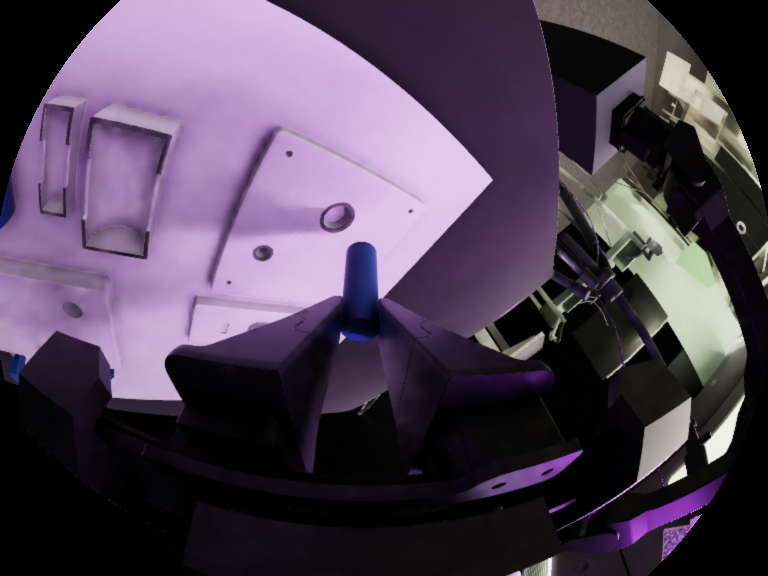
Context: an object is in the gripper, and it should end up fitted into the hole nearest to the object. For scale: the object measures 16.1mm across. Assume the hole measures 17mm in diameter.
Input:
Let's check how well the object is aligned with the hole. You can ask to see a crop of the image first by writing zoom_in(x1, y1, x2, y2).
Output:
zoom_in(290, 150, 490, 350)
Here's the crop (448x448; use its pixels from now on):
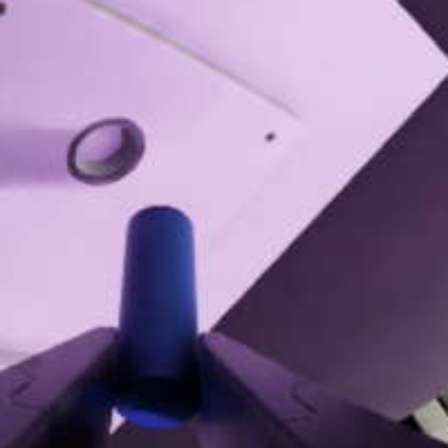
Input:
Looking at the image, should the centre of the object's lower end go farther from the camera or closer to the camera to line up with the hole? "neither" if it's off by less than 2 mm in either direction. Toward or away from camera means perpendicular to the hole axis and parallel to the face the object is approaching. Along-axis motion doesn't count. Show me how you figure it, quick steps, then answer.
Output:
Leading end at x=160, y=231, hole at x=106, y=152
Gap along the axis ≈ 29.4 mm
Pushed straight in, it lands at x=120, y=158
Its miss has a component of 11.5 px farther from the camera
Scale that way ≈ 2.79 px/mm
Offset = 11.5 / 2.79 = 4.1 mm
Answer: Closer
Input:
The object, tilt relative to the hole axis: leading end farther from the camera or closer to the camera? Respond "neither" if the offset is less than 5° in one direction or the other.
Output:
Farther
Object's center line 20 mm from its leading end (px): x=158, y=290
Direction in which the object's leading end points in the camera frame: [-0.04, -0.72, 0.69]
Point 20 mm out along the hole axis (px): x=131, y=200
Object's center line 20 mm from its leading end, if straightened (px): x=193, y=293
